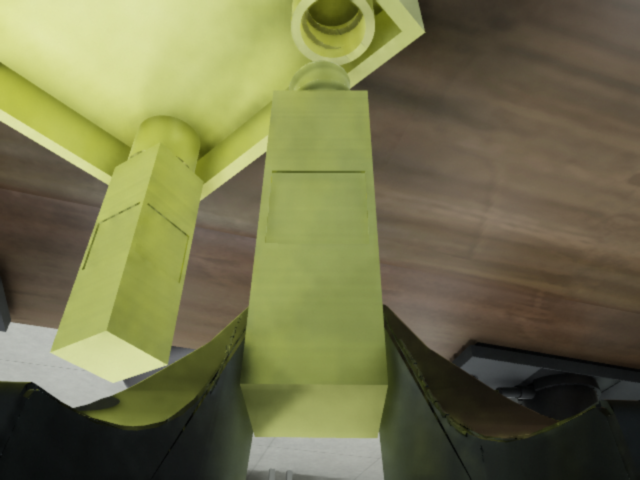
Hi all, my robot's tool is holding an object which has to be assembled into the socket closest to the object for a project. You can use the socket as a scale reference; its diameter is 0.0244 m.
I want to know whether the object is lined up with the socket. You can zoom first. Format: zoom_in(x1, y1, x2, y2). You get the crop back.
zoom_in(180, 0, 570, 390)
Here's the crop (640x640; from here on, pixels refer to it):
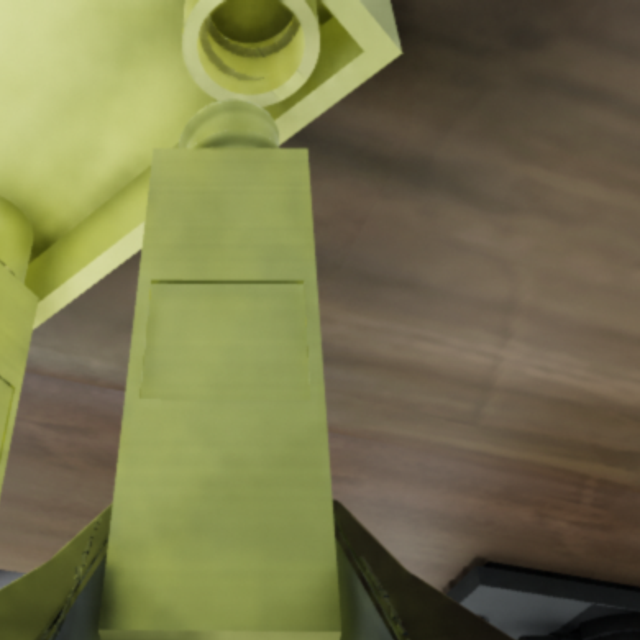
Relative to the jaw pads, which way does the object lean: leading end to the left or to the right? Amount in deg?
left, 1°
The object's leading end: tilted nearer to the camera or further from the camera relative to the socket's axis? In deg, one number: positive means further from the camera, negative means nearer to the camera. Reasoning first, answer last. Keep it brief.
Leading end at (233, 137)
50 mm back along its center line: (230, 293)
If it were straight, that would be at (232, 292)
The difference has a component of 0.7 px further from the camera
At about 3.88 px/mm, that's 0.7 / 3.88 = 0.2 mm
Its tail end leans asin(0.2 / 50) = 0° that way
=> 0
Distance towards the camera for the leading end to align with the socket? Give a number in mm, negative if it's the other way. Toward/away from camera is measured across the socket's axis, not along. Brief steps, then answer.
Leading end at (233, 137), socket at (251, 46)
Gap along the axis ≈ 22.3 mm
Pushed straight in, it lands at (233, 82)
Its miss has a component of 35.5 px further from the camera
Scale that way ≈ 3.92 px/mm
Offset = 35.5 / 3.92 = 9.1 mm
=> 9.1
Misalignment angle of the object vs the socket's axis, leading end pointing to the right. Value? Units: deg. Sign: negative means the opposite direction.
1
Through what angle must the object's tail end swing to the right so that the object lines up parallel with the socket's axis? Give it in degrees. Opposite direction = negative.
1
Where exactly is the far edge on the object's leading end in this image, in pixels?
(233, 175)
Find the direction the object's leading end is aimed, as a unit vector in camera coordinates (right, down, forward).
[0.01, -0.77, 0.64]
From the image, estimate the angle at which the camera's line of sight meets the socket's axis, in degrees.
29°
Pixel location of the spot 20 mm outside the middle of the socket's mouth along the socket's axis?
(252, 94)
